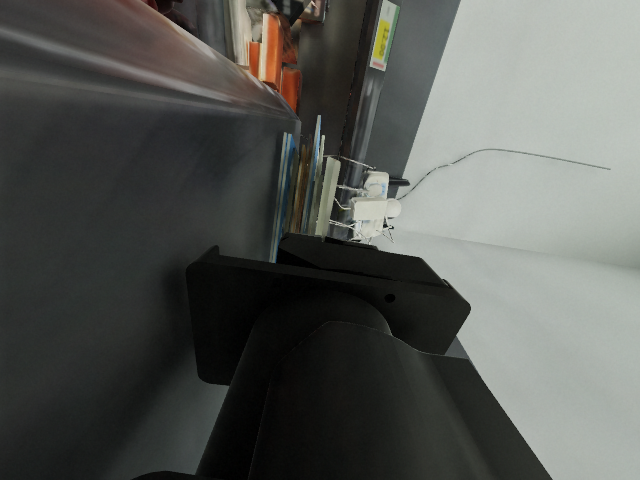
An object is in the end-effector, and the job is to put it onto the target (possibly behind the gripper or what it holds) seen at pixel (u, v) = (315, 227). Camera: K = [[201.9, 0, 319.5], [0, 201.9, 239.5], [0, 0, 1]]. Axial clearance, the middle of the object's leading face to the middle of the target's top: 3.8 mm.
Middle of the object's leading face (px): (320, 215)
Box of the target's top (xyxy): [307, 174, 324, 284]
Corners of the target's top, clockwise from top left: (324, 174), (307, 284), (310, 256), (320, 194)
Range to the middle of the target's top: 26.1 cm
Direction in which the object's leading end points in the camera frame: [-0.99, -0.15, -0.05]
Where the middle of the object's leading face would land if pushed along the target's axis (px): (317, 214)
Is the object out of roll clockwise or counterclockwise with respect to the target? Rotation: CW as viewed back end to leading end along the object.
Counterclockwise
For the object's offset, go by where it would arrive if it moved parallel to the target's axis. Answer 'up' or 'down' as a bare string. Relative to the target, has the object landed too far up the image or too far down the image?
up
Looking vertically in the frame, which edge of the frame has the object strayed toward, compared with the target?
The top edge
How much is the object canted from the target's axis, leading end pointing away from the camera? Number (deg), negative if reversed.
-1
